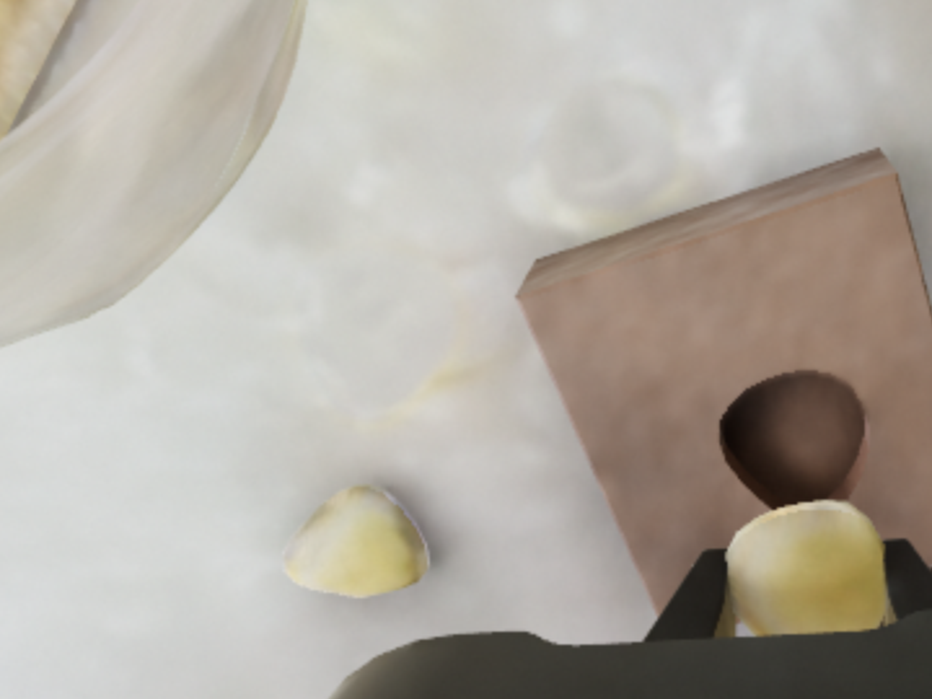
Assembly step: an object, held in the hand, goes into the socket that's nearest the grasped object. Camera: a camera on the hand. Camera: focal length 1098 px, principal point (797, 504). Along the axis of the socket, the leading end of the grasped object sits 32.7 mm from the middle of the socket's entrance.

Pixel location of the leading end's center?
(813, 567)

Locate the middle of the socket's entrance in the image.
(799, 449)

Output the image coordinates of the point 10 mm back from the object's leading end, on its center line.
(815, 605)

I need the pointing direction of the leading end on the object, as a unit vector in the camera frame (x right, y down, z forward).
[-0.01, -0.52, 0.85]

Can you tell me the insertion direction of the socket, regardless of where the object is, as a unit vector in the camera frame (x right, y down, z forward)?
[-0.06, -0.46, 0.88]

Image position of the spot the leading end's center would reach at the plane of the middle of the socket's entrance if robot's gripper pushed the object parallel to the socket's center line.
(800, 475)

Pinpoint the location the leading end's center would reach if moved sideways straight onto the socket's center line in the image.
(813, 538)

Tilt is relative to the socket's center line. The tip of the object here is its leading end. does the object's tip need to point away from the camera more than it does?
yes

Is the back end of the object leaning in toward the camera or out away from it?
away

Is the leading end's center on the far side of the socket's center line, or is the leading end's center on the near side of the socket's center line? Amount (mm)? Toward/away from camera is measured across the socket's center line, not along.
5.1 mm to the far side

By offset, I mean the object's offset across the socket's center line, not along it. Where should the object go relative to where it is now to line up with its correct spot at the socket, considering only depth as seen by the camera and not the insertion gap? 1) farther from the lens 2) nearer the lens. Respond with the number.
2
